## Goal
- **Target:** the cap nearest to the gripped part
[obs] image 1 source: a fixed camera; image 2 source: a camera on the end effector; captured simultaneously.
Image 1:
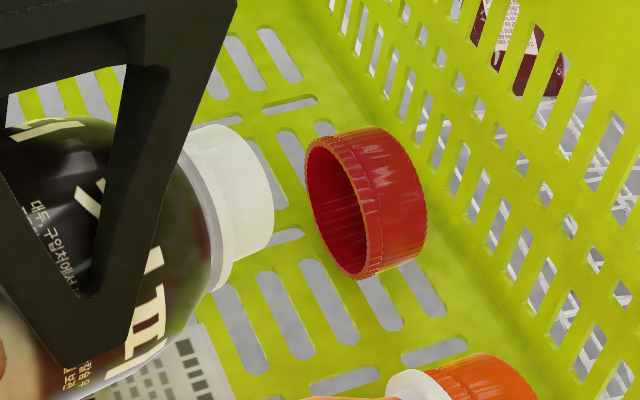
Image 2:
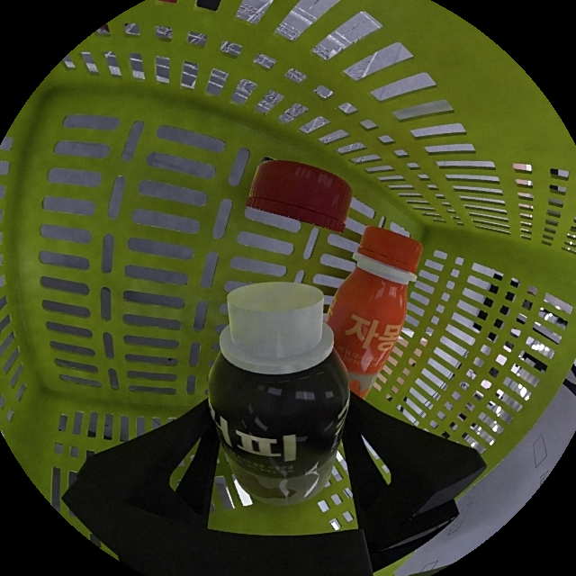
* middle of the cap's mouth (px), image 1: [335, 210]
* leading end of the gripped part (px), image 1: [232, 188]
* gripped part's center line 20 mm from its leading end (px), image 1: [165, 214]
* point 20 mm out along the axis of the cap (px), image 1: [266, 232]
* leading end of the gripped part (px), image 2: [275, 293]
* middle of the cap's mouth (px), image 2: [294, 218]
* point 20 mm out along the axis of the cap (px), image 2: [281, 266]
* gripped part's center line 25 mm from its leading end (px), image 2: [277, 354]
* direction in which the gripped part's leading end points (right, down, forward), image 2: [-0.01, -0.96, -0.27]
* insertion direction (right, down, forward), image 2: [0.26, -0.92, -0.29]
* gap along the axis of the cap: 26.9 mm
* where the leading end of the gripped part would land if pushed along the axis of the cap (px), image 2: [296, 218]
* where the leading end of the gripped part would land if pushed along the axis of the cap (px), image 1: [327, 160]
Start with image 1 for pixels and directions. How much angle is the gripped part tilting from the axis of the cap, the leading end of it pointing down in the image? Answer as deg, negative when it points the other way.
-4.3
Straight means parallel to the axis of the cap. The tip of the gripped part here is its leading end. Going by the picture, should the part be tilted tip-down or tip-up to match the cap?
tip-down
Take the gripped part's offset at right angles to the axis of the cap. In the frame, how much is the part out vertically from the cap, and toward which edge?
13.2 mm, toward the top edge
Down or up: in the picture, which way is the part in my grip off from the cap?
up
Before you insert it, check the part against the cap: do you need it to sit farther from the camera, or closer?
Farther
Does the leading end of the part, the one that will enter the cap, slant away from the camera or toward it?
away
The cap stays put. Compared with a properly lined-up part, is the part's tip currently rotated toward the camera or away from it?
The tip is rotated 15.4° away from the camera.
